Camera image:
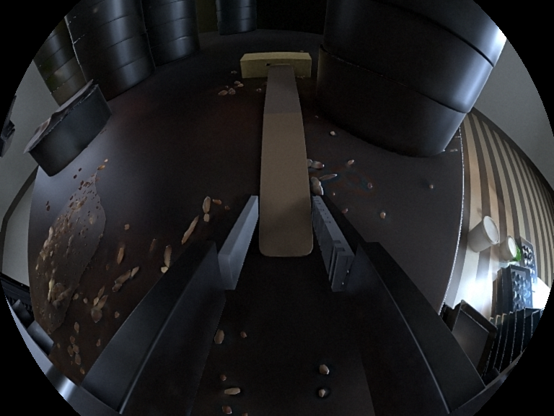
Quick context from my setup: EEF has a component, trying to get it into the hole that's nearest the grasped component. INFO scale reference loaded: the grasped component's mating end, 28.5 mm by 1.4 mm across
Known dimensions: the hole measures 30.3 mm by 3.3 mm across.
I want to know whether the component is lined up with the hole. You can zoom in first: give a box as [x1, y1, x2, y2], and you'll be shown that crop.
[230, 20, 330, 120]
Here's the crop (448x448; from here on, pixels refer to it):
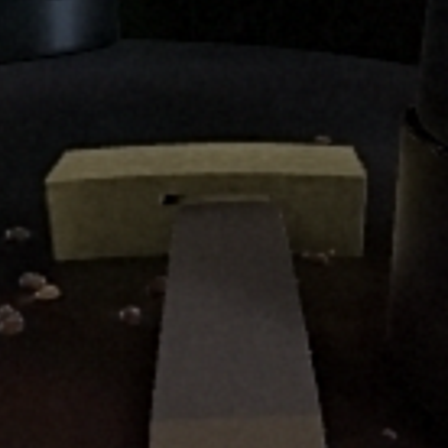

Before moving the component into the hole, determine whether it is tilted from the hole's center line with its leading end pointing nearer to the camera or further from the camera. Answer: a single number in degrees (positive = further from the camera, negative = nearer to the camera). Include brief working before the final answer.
If it were straight, the component would be seen about 16° from end-on
It's seen about 20° from end-on
Its back end leans 20 - 16 = 4° further from the camera, so its leading end points nearer to the camera
So: -4

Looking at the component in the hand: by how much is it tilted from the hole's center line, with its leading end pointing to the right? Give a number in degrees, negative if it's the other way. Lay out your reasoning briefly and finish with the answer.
Leading end at [227, 203]
50 mm back along its center line: [230, 272]
If it were straight, that would be at [225, 260]
The difference has a component of 5.7 px to the right
At about 4.38 px/mm, that's 5.7 / 4.38 = 1.3 mm
Its back end leans asin(1.3 / 50) = 1° that way, so its leading end points to the left
So: -1

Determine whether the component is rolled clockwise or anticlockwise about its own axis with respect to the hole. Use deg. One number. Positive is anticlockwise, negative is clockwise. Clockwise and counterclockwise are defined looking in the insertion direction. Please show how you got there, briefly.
Across its leading end, its midline runs from [186, 205] to [268, 201]
Matched to the hole, that would run from [186, 204] to [268, 203]
So it's rolled about 2° anticlockwise
So: 2

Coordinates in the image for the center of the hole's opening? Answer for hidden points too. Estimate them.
[215, 199]

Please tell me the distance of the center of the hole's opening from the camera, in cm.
26.7 cm

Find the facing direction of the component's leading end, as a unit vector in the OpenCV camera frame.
[0.00, -0.88, 0.48]

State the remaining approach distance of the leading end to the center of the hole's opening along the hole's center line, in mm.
Can't tell exactly at this size: roughly 0 to 18 mm. A closer look would help.

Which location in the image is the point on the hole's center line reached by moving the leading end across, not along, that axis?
[215, 201]

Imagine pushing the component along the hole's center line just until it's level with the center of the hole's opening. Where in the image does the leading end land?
[227, 200]
